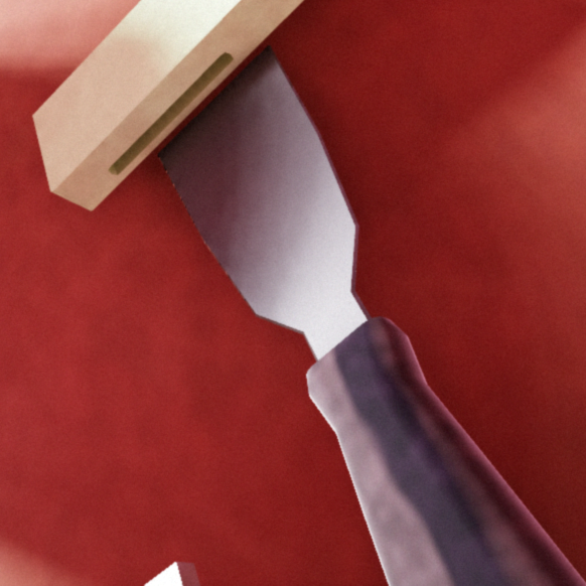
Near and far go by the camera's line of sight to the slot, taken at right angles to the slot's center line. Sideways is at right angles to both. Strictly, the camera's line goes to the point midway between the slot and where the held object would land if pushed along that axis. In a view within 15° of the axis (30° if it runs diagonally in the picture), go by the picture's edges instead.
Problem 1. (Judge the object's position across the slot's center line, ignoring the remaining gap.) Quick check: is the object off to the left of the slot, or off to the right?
It's off to the right.
